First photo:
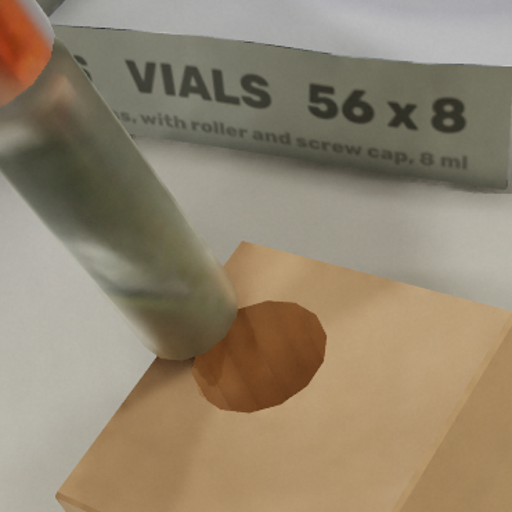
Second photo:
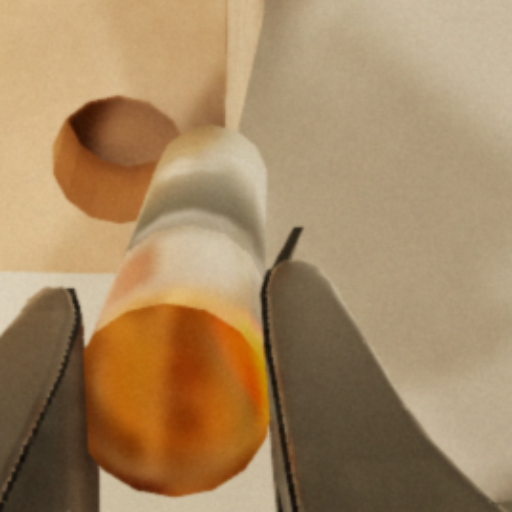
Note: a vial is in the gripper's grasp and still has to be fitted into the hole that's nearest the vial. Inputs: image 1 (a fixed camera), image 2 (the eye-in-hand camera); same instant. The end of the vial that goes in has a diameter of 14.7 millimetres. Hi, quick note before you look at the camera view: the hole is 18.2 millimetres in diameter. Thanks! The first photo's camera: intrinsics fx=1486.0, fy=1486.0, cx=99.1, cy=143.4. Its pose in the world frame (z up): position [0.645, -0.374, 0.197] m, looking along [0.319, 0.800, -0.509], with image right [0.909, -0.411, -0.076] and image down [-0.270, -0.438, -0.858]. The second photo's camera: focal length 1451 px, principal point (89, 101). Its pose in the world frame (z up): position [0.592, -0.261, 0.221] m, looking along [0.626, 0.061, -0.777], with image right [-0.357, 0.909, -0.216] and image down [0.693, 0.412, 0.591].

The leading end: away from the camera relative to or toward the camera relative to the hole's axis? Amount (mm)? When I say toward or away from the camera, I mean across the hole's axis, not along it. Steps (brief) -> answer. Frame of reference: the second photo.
The second photo: leading end at (211, 178), hole at (119, 160)
The first photo: leading end at (190, 315), hole at (258, 355)
Let g be the gap along the axis, d the offset away from the second photo's camera, and s the offset to the right in the second photo
s ≈ 12.3 mm
In the second photo it looks 0.3 mm out along the axis: 0.35 g + 0.93 d - 0.09 s = 0.3
In the first photo it looks 8.7 mm out along the axis: 0.69 g + 0.38 d + 0.61 s = 8.7
Solving: g = 1.1 mm, d = 1.1 mm
=> Away, 1.1 mm
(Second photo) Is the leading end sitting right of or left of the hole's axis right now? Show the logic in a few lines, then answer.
Leading end at (211, 178), hole at (119, 160)
Gap along the axis ≈ 1.1 mm
Pushed straight in, it lands at (211, 175)
Its miss has a component of 93.0 px right
Scale that way ≈ 7.57 px/mm
Offset = 93.0 / 7.57 = 12.3 mm
=> Right
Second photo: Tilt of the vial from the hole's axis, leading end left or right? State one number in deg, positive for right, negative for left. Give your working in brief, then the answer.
Leading end at (211, 178)
50 mm back along its center line: (190, 289)
If it were straight, that would be at (213, 359)
The difference has a component of 28.5 px left
At about 10.2 px/mm, that's 28.5 / 10.2 = 2.8 mm
Its back end leans asin(2.8 / 50) = 3° that way, so its leading end points right
=> 3
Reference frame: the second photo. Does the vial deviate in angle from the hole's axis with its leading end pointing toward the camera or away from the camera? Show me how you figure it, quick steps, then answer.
Leading end at (211, 178)
50 mm back along its center line: (190, 289)
If it were straight, that would be at (213, 359)
The difference has a component of 65.1 px toward the camera
At about 9.19 px/mm, that's 65.1 / 9.19 = 7.1 mm
Its back end leans asin(7.1 / 50) = 8° that way, so its leading end points away from the camera
=> Away
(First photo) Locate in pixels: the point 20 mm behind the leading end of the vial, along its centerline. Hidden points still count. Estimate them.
(126, 233)
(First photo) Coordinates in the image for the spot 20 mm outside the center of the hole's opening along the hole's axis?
(203, 250)
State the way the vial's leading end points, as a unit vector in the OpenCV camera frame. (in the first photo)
[0.44, 0.59, 0.68]
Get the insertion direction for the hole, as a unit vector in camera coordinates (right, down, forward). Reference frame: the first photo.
[0.39, 0.71, 0.59]
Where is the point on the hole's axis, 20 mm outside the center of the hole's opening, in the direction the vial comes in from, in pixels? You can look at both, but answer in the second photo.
(110, 218)
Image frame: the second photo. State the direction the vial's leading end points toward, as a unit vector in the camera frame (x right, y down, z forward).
[0.12, -0.17, 0.98]
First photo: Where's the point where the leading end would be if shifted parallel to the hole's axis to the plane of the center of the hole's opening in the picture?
(193, 320)
